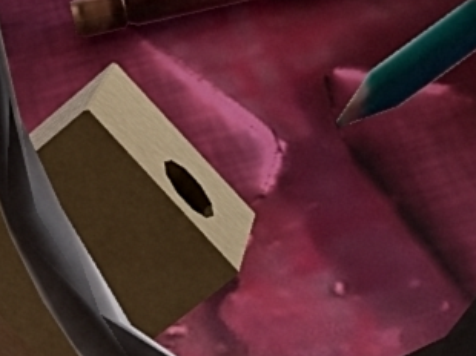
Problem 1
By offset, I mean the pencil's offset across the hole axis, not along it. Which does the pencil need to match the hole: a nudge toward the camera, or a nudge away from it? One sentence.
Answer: It needs a nudge away from the camera.
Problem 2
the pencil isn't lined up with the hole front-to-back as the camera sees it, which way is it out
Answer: forward, toward the camera
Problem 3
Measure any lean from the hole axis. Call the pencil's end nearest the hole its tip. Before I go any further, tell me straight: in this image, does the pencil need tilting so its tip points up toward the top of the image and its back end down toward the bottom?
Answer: No
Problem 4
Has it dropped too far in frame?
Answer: Yes
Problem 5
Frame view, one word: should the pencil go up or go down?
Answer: up
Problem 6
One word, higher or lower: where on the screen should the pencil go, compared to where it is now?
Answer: higher
